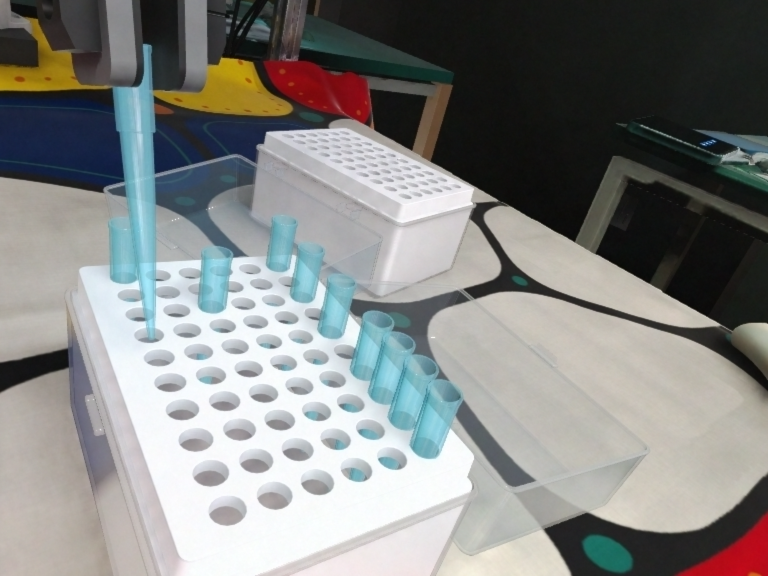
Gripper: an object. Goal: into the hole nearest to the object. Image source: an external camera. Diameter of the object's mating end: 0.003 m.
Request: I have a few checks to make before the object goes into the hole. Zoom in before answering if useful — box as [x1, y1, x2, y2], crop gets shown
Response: [50, 230, 250, 430]
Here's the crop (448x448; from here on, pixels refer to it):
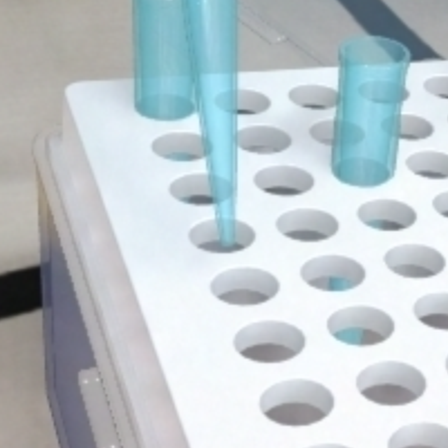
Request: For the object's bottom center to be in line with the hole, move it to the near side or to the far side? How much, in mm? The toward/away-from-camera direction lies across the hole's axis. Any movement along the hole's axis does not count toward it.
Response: Far side, 1.1 mm
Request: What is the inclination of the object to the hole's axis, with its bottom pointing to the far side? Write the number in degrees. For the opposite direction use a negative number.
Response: -14.6
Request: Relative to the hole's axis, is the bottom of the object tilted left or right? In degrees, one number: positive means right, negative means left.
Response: +7.2
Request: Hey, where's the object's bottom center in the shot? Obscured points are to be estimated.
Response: [227, 243]
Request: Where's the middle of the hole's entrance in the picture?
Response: [244, 284]
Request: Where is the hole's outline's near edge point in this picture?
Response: [243, 304]
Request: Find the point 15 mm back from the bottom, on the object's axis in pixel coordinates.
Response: [218, 119]
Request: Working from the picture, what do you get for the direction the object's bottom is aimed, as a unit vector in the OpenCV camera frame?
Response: [-0.05, 0.96, 0.29]
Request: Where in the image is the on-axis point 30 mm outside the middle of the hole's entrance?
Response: [261, 65]
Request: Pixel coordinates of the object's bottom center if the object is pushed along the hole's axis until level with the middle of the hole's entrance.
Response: [224, 289]
